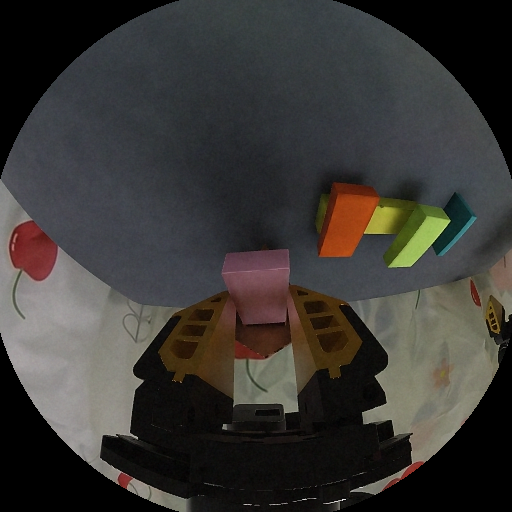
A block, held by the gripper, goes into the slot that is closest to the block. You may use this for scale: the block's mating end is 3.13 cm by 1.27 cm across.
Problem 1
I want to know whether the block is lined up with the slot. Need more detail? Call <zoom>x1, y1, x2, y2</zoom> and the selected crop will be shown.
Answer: <zoom>220, 240, 320, 340</zoom>
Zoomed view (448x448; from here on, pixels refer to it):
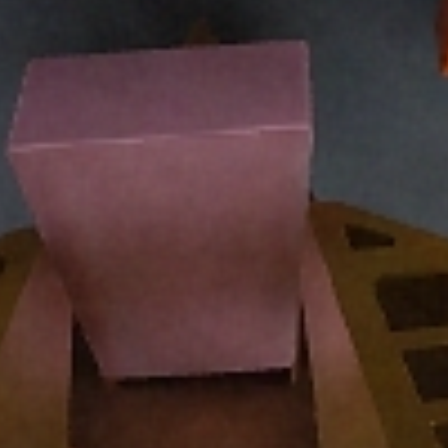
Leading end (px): [199, 343]
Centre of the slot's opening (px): [201, 346]
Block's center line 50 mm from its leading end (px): [172, 161]
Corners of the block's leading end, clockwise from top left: [106, 313], [291, 303], [297, 371], [104, 381]
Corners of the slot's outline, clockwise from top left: [105, 306], [298, 303], [301, 385], [101, 387]
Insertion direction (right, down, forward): [0.08, 0.54, 0.84]
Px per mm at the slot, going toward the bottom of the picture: 5.8
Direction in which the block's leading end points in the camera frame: [0.10, 0.68, 0.73]
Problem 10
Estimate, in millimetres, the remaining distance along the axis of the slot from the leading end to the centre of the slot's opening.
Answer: Hard to tell from nearly end-on: roughly 0 to 7 mm. A look from the side would help.
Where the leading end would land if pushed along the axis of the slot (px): [200, 345]
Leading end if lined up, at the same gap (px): [201, 344]
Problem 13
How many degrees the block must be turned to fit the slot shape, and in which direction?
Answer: 2.2° clockwise
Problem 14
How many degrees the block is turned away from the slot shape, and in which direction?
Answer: 2.2° counterclockwise
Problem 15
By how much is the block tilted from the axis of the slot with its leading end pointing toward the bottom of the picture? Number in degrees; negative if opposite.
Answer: 10.0
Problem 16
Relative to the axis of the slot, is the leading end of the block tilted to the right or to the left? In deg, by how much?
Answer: Right, 1.0 degrees
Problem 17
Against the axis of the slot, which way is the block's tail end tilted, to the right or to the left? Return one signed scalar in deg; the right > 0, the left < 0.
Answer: -1.0
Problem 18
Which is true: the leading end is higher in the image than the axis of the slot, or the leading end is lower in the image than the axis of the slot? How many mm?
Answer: Higher, 0.2 mm
